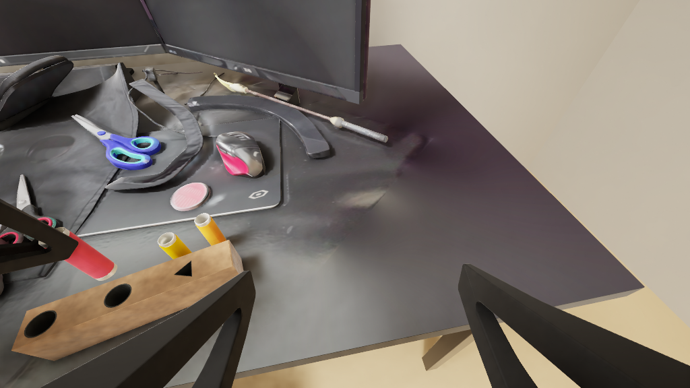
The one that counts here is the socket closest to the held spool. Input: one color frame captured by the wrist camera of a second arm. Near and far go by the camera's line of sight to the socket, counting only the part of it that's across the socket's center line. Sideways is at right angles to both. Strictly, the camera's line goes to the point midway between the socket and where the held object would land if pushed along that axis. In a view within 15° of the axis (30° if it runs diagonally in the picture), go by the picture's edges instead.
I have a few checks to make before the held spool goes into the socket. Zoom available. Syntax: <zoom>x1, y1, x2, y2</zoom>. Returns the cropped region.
<zoom>40, 210, 170, 340</zoom>
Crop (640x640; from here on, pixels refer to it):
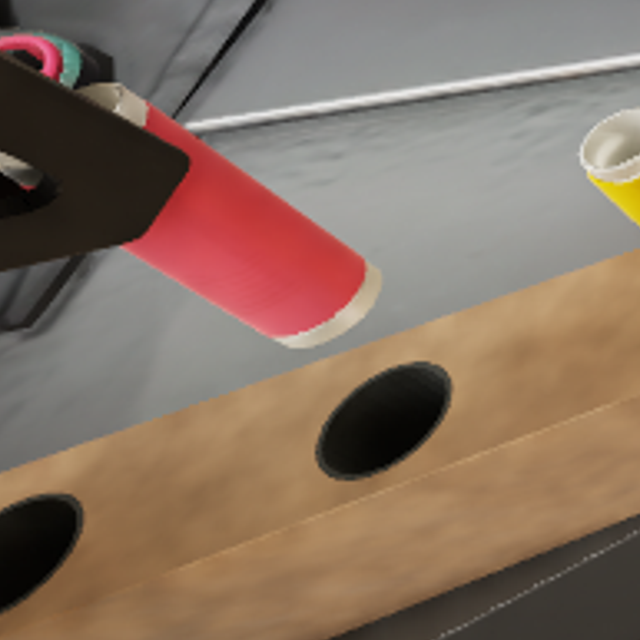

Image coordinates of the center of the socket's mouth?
[385, 419]

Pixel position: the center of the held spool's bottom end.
[332, 306]

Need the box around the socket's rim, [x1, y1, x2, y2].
[321, 366, 446, 474]

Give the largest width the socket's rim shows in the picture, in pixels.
144 px

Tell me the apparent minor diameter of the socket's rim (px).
78 px

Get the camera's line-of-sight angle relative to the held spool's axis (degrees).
52°

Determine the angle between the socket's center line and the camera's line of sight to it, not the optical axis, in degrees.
45°

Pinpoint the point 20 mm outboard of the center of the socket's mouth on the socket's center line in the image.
[313, 377]

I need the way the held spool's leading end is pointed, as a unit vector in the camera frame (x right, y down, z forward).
[0.07, 0.70, 0.71]

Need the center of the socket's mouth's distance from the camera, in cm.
34.8 cm

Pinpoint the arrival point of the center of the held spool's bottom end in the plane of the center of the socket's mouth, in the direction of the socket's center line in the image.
[437, 374]

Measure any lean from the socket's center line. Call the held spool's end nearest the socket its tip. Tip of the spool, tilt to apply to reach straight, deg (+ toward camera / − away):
-3°

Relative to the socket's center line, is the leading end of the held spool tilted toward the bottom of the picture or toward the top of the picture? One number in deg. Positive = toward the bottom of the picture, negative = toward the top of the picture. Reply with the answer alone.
+1
